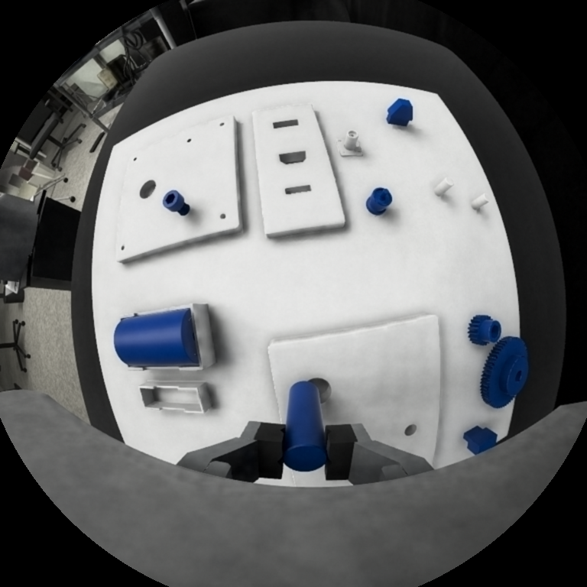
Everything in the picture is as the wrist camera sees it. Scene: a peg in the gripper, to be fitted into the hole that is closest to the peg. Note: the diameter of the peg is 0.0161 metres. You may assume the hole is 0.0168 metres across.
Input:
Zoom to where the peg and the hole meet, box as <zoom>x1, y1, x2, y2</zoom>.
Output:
<zoom>240, 360, 370, 490</zoom>
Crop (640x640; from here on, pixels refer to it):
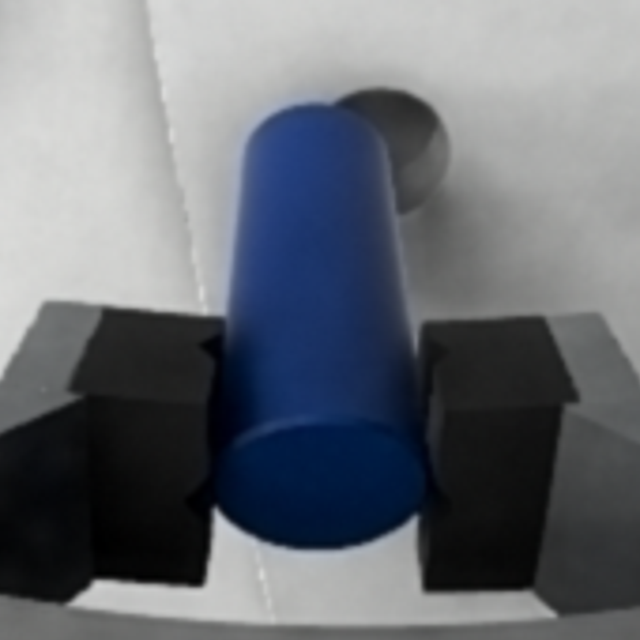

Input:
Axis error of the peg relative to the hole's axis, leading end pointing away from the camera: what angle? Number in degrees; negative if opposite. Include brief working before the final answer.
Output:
If it were straight, the peg would be seen about 23° from end-on
It's seen about 31° from end-on
Its rear end leans 31 - 23 = 8° further from the camera, so its leading end points nearer to the camera
Answer: -8

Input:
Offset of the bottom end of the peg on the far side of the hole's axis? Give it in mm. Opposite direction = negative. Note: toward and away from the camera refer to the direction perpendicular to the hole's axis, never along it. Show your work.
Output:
Leading end at (315,163), hole at (378,156)
Gap along the axis ≈ 5.8 mm
Pushed straight in, it lands at (315,144)
Its miss has a component of 15.8 px nearer to the camera
Scale that way ≈ 7.77 px/mm
Offset = 15.8 / 7.77 = 2.0 mm
Answer: -2.0

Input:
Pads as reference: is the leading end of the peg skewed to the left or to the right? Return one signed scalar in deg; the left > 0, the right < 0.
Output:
1
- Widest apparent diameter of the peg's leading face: 146 px
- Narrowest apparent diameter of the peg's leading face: 120 px
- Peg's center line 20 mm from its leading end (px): (317,269)
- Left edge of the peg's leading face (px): (242,167)
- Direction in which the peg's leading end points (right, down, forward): [0.03, -0.09, 1.00]
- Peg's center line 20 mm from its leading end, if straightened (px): (313,243)
